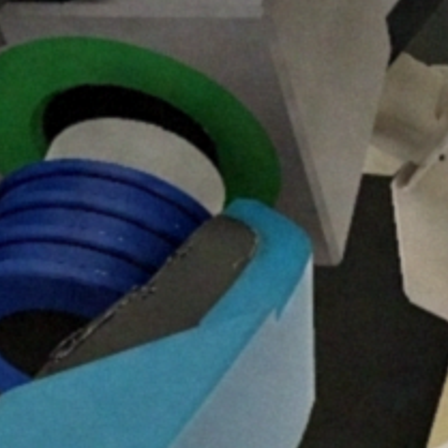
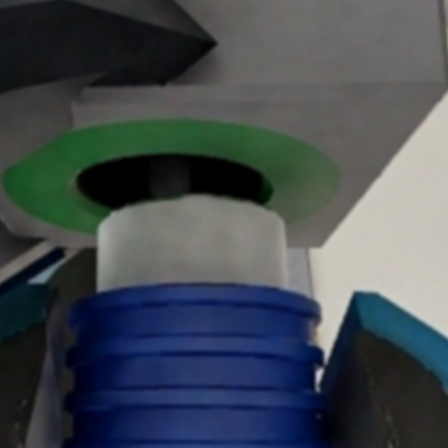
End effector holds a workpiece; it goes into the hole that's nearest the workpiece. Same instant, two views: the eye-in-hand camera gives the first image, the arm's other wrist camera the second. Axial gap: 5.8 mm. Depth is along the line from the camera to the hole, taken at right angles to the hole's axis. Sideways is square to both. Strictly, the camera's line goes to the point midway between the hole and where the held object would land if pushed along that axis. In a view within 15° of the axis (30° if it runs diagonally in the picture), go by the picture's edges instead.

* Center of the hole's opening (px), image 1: [127, 152]
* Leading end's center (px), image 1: [139, 176]
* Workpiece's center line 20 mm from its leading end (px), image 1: [105, 260]
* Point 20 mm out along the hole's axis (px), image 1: [93, 234]
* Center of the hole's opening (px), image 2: [167, 194]
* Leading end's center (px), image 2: [189, 226]
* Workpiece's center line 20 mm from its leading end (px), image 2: [191, 340]
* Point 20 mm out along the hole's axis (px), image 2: [167, 306]
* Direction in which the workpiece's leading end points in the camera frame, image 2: [0.01, -0.97, 0.25]
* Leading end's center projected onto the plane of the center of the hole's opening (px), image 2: [189, 195]
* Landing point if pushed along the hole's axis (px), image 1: [148, 153]
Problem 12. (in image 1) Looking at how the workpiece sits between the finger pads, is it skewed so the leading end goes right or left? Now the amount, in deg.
0.9° left
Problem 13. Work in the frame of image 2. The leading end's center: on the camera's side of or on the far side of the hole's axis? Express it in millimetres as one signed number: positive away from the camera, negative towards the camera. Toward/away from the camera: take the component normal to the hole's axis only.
0
